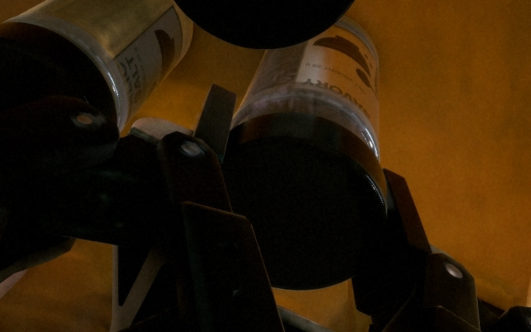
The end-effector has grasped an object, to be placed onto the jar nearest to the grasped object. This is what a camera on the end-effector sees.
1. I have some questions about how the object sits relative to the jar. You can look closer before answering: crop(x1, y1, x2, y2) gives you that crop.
crop(110, 50, 390, 330)
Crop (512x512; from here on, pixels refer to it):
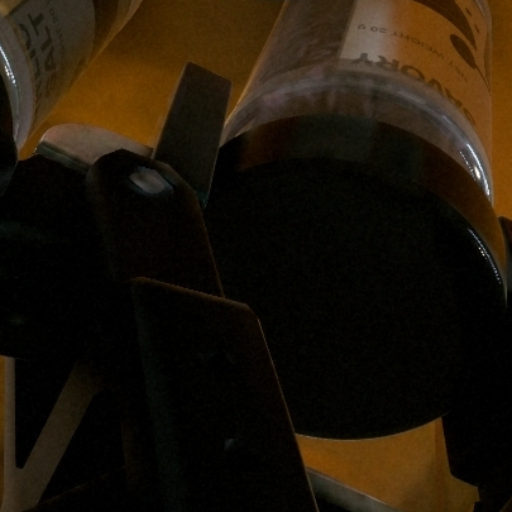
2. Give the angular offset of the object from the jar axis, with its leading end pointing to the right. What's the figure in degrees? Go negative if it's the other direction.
-1.0
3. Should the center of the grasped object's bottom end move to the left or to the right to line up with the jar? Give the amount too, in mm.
0.4 mm left
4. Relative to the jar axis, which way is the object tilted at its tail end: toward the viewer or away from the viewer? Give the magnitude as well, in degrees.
1.8° away
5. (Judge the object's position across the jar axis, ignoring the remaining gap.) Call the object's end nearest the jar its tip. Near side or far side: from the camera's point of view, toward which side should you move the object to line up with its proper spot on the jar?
Far side
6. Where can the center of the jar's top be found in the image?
(343, 214)
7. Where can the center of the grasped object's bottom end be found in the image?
(335, 260)
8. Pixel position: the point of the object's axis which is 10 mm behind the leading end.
(326, 306)
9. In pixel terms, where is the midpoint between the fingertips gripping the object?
(338, 196)
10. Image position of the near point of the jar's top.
(373, 83)
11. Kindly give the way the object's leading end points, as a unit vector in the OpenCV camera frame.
[0.16, -0.55, 0.82]
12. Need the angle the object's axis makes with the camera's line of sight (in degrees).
36.7
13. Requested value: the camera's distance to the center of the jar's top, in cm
15.2 cm
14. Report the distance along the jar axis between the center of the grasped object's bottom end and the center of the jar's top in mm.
14.9 mm
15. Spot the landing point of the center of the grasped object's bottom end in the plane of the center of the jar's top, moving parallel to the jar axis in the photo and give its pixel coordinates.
(348, 204)
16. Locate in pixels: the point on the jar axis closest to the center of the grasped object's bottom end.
(330, 270)
